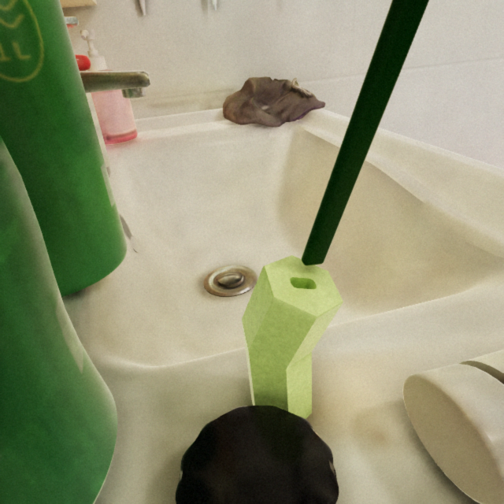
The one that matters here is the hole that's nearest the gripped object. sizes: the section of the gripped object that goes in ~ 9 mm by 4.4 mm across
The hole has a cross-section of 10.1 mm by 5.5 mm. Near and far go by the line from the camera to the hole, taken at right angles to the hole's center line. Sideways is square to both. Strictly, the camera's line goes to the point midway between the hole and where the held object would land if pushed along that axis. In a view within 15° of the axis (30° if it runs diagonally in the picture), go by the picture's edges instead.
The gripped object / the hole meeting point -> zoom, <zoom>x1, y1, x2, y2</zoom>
<zoom>250, 160, 380, 290</zoom>
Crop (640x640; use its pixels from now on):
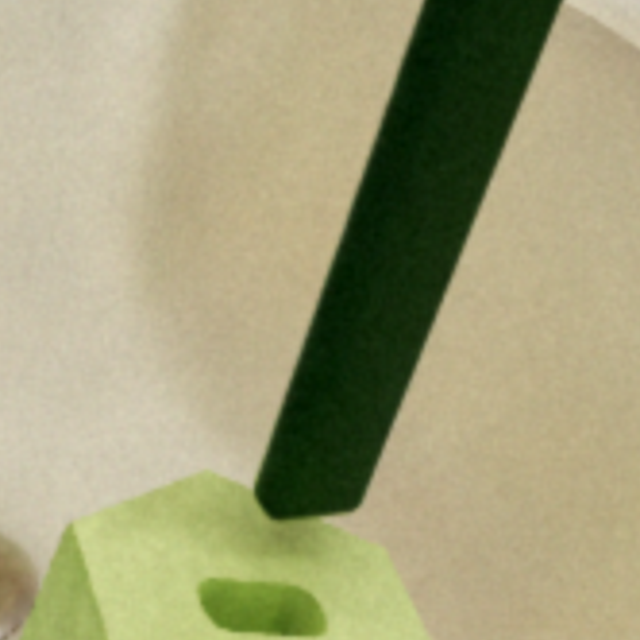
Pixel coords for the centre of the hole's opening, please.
[262, 607]
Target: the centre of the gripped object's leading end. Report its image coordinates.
[303, 508]
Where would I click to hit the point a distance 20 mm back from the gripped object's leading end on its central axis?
[386, 286]
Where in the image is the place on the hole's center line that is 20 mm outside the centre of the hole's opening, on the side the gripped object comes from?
[371, 397]
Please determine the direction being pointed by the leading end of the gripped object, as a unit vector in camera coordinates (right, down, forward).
[-0.20, 0.79, 0.58]
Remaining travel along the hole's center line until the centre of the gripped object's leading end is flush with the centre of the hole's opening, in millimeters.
3 mm
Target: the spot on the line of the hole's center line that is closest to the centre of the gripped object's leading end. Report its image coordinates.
[279, 576]
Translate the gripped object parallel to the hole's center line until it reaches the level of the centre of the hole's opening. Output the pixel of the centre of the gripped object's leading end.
[288, 538]
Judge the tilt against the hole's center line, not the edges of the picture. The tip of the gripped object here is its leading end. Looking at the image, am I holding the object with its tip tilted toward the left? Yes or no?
No
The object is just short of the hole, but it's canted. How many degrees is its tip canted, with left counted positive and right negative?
-5°
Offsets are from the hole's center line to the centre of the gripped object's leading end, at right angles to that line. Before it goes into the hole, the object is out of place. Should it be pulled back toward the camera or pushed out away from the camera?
Pulled back
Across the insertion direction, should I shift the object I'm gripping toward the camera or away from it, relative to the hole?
I should shift it toward the camera.
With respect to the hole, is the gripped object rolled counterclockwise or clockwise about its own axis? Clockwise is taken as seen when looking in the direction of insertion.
counterclockwise
